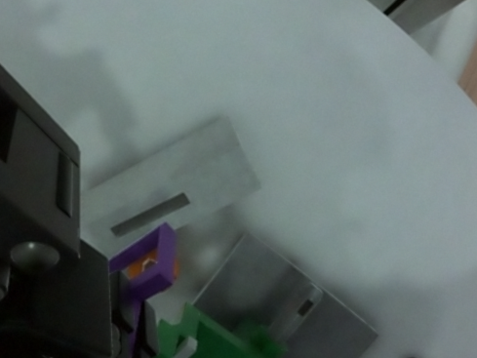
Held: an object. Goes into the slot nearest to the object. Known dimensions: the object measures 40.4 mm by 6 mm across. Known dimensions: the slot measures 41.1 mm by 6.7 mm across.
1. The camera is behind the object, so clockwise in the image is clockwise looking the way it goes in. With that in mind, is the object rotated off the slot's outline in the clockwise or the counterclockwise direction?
It's rotated off in the counterclockwise direction.
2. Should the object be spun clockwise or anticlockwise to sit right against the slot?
clockwise
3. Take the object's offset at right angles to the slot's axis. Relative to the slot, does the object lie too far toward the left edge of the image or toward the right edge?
It lies too far toward the left edge.
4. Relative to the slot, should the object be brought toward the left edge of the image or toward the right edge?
It should be brought toward the right edge.
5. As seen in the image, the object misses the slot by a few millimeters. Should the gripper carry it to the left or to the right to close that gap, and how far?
To the right, 6.0 mm
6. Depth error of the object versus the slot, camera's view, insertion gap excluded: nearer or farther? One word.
nearer
